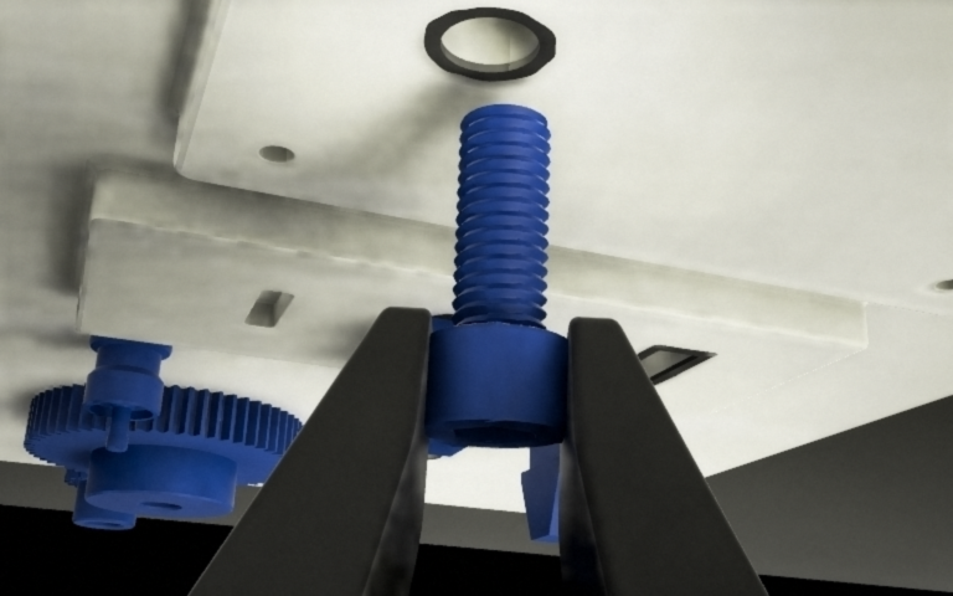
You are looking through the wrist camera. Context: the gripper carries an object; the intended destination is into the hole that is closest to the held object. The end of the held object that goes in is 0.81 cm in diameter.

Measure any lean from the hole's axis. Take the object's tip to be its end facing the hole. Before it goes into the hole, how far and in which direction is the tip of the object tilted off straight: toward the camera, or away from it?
3° toward the camera
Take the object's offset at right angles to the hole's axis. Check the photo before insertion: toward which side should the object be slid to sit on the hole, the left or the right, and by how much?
The left, 1.6 mm
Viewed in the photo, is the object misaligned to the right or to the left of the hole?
Right
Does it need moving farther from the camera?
No.
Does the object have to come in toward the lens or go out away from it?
in
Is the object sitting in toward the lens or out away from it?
out
